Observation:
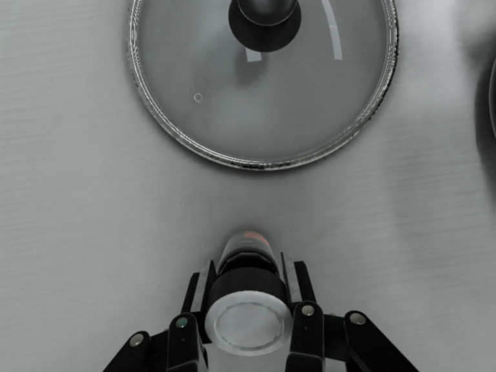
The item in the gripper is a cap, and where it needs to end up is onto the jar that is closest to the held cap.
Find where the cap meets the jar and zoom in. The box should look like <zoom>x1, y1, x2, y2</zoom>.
<zoom>190, 230, 320, 360</zoom>
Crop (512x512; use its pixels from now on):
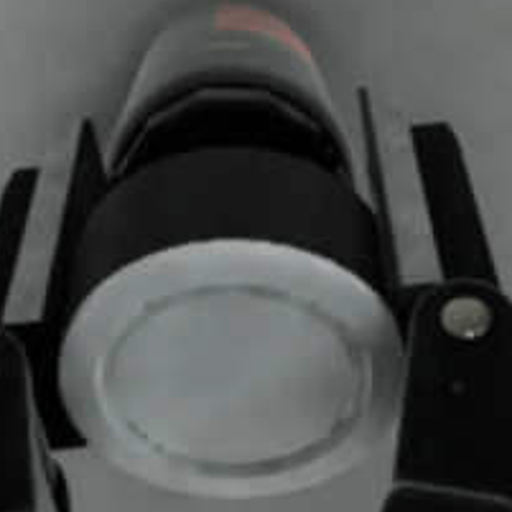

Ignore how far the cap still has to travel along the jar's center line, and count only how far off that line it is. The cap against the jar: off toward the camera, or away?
away

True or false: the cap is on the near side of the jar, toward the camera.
False

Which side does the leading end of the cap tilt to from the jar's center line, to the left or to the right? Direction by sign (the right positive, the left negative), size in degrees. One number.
1.1

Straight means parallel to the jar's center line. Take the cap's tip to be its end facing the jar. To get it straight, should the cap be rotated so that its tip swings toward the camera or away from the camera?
Away from the camera

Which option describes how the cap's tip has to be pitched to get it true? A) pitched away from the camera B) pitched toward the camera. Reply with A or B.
A
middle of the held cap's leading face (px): (233, 270)
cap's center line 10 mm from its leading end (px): (233, 335)
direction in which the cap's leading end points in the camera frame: [0.00, -0.40, 0.92]
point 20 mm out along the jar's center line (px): (232, 274)
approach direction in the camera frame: [-0.01, 0.03, 1.00]
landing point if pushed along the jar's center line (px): (232, 230)
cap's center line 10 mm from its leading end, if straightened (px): (234, 303)
